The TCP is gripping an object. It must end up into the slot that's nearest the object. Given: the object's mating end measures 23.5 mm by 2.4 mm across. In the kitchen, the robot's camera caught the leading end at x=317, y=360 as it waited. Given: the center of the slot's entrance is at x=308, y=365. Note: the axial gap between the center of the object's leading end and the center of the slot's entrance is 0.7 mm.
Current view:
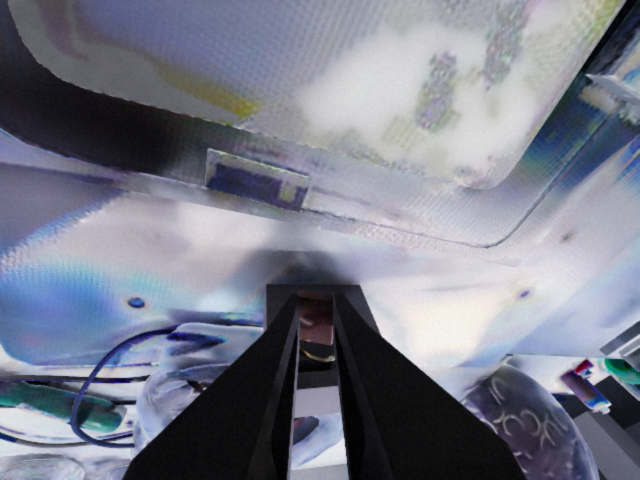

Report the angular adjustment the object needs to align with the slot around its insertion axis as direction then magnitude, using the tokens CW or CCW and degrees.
CCW 23
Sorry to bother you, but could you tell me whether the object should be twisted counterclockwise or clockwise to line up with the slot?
Counterclockwise
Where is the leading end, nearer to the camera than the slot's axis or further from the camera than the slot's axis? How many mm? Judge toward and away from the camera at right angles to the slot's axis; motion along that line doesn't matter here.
further, 3.8 mm
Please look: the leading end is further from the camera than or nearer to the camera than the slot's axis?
further
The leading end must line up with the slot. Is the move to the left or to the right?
left
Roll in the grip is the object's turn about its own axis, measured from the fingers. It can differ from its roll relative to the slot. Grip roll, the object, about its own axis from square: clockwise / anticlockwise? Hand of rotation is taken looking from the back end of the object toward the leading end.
clockwise
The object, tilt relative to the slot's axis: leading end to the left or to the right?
right
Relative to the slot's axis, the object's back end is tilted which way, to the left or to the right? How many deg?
left, 11 deg
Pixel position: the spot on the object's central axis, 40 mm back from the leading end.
x=315, y=306
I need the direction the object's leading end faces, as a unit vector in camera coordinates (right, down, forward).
[0.02, 0.83, 0.55]
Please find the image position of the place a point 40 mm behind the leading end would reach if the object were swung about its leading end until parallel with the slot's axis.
x=332, y=307
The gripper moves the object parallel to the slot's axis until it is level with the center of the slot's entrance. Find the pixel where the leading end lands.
x=317, y=361
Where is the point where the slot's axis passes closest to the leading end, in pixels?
x=308, y=365
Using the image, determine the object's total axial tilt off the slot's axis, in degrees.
11 deg
